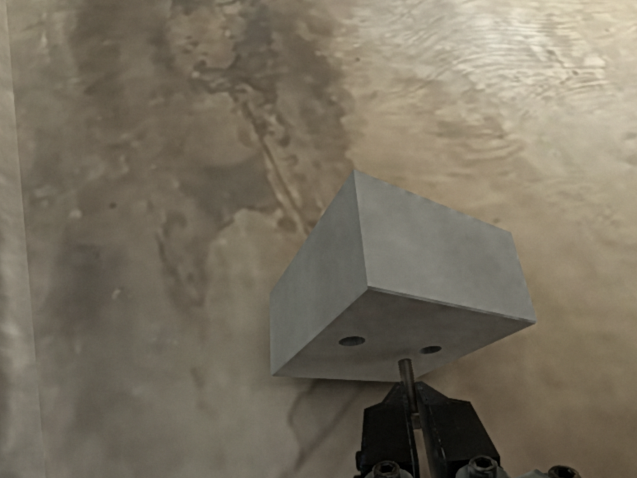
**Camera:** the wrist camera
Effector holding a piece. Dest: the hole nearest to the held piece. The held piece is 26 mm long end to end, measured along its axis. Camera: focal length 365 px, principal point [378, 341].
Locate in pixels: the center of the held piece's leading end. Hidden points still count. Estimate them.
[404, 360]
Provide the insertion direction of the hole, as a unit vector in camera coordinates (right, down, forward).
[-0.12, -0.93, 0.35]
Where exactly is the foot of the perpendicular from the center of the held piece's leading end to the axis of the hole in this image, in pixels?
[431, 358]
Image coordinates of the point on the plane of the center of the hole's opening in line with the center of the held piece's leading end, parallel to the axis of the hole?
[403, 352]
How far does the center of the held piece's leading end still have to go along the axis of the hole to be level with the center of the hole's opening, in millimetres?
3 mm
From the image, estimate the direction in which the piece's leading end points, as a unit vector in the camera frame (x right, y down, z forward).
[-0.12, -0.93, 0.34]
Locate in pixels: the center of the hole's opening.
[429, 350]
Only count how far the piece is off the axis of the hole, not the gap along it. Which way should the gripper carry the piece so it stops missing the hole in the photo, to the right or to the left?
It should carry it to the right.
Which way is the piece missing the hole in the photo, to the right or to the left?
It's missing it to the left.
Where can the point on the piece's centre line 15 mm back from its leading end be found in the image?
[410, 399]
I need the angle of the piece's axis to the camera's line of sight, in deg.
74
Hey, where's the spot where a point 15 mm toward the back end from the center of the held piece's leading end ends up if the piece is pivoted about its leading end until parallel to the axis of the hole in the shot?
[410, 399]
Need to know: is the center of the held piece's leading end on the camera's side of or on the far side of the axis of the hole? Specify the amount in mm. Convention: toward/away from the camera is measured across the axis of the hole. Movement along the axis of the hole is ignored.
3 mm to the camera's side
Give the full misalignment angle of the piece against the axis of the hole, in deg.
1
